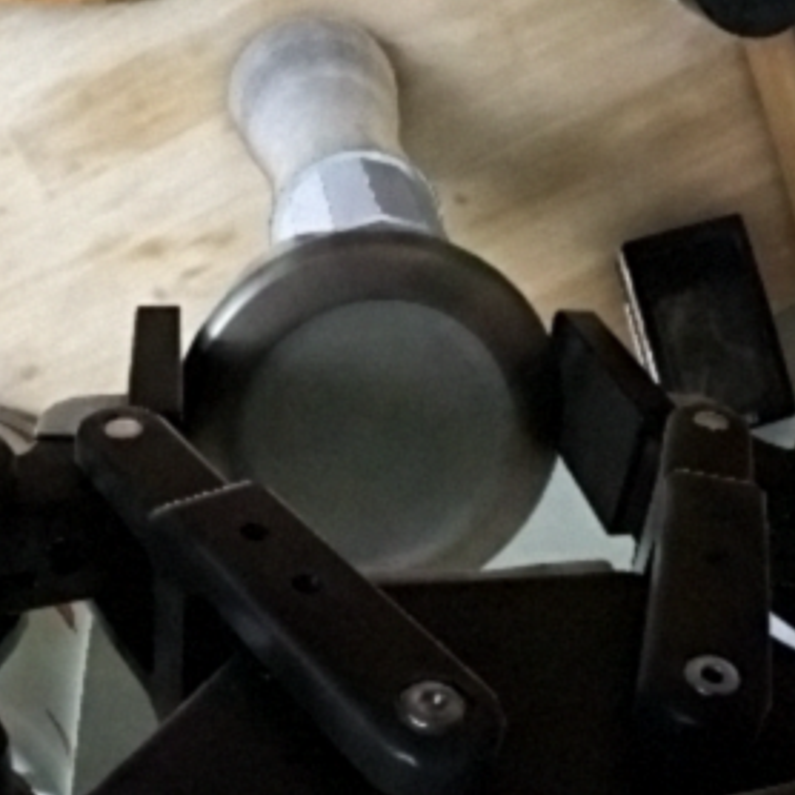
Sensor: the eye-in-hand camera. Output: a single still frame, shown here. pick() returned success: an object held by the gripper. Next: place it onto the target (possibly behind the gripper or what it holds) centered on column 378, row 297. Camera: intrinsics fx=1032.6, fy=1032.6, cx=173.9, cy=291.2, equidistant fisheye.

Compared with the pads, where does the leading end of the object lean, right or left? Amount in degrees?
right, 1°

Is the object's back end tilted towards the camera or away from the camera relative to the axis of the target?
towards

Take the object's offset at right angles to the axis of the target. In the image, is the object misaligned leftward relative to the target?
Yes

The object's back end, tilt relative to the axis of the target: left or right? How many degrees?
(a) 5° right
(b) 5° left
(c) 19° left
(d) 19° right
a

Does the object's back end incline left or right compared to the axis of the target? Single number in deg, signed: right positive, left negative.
5

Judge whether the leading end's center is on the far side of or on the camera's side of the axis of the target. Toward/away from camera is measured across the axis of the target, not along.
camera's side

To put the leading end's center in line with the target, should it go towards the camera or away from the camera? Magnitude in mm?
away, 6 mm
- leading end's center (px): (325, 340)
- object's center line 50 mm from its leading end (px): (363, 413)
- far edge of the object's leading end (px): (353, 439)
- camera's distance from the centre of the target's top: 24.6 cm
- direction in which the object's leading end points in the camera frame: [0.01, -0.20, 0.98]
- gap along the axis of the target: 23 mm
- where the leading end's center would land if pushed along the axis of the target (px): (315, 292)
